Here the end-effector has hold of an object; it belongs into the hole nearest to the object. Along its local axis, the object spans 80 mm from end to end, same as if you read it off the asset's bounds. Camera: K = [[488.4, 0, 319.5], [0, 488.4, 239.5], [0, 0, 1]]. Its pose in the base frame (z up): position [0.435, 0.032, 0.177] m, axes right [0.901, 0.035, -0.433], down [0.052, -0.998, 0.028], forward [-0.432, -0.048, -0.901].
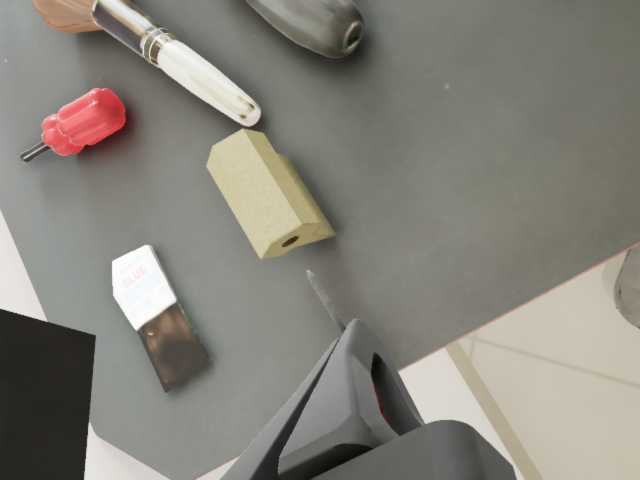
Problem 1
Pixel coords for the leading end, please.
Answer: (307, 270)
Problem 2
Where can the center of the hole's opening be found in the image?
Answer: (290, 241)
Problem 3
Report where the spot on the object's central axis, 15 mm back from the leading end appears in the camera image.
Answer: (329, 306)
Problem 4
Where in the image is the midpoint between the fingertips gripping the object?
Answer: (358, 339)
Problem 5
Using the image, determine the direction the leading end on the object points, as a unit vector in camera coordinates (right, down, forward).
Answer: [-0.51, -0.83, 0.23]
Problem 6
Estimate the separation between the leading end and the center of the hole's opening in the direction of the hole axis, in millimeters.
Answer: 14
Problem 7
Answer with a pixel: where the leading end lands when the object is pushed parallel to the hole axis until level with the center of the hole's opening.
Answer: (287, 236)
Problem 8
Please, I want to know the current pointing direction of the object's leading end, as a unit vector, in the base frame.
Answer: [-0.60, 0.80, -0.01]
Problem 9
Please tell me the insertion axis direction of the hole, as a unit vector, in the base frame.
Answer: [-0.60, 0.80, 0.00]
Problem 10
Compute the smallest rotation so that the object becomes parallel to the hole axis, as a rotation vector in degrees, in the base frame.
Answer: [0, 0, 0]
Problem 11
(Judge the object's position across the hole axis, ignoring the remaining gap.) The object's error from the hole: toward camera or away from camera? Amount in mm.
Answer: Toward camera, 9 mm.
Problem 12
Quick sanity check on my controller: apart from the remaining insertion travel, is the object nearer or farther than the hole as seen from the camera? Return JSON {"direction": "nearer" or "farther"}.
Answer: {"direction": "nearer"}
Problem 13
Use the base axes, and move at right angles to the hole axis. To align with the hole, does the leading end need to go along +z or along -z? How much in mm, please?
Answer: 8 mm -z
